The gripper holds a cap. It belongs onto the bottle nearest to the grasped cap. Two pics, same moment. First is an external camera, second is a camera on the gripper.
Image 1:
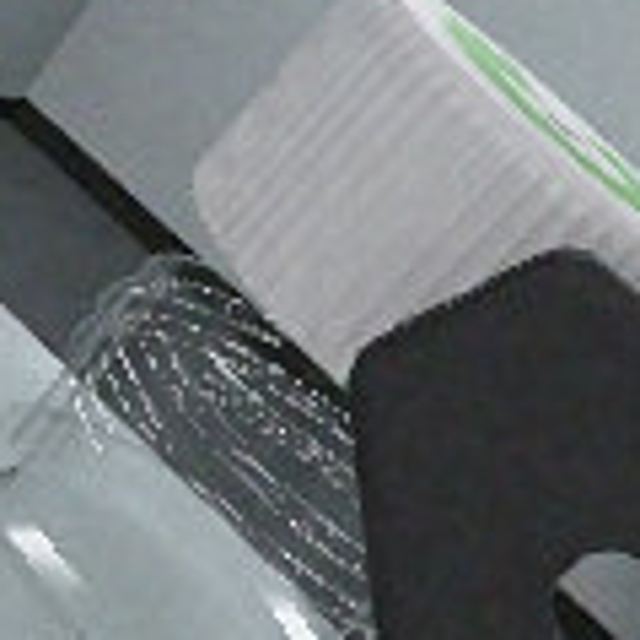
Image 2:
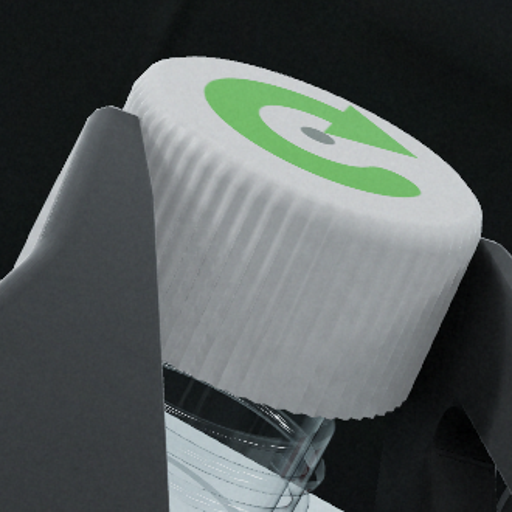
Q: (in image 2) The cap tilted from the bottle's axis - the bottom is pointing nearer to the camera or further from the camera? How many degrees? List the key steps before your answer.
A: Bottom at [238, 312]
10 mm back along its center line: [285, 209]
If it were straight, that would be at [292, 210]
The difference has a component of 1.9 px nearer to the camera
At about 3.18 px/mm, that's 1.9 / 3.18 = 0.6 mm
Its top leans asin(0.6 / 10) = 3° that way, so its bottom points further from the camera
Answer: further, 3 deg
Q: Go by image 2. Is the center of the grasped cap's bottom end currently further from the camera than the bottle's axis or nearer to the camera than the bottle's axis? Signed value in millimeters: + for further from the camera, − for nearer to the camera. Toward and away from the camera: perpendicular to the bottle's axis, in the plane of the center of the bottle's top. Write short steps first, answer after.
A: Image 2: bottom at [238, 312], bottle at [195, 353]
Image 1: bottom at [378, 327], bottle at [316, 383]
Let g be the gap along the axis, d the offset away from image 2's camera, and s the offset to the right in image 2
s ≈ 1.6 mm
In image 2 it looks 4.7 mm out along the axis: 0.94 g + 0.35 d = 4.7
In image 1 it looks 0.7 mm across the axis (right is positive): -0.99 d + 0.16 s = 0.7
Solving: g = 5.2 mm, d = -0.4 mm
Answer: -0.4
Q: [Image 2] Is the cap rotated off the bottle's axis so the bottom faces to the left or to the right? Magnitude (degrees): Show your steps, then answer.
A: Bottom at [238, 312]
10 mm back along its center line: [285, 209]
If it were straight, that would be at [292, 210]
The difference has a component of 7.2 px to the left
At about 12.02 px/mm, that's 7.2 / 12.02 = 0.6 mm
Its top leans asin(0.6 / 10) = 3° that way, so its bottom points to the right
Answer: right, 3 deg
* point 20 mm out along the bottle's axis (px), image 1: [521, 138]
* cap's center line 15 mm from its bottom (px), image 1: [541, 152]
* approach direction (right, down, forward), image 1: [-0.60, 0.74, 0.32]
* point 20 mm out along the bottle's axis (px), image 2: [302, 150]
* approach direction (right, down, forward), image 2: [-0.45, 0.87, 0.17]
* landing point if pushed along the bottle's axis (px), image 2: [211, 363]
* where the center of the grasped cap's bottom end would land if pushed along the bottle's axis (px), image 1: [328, 386]
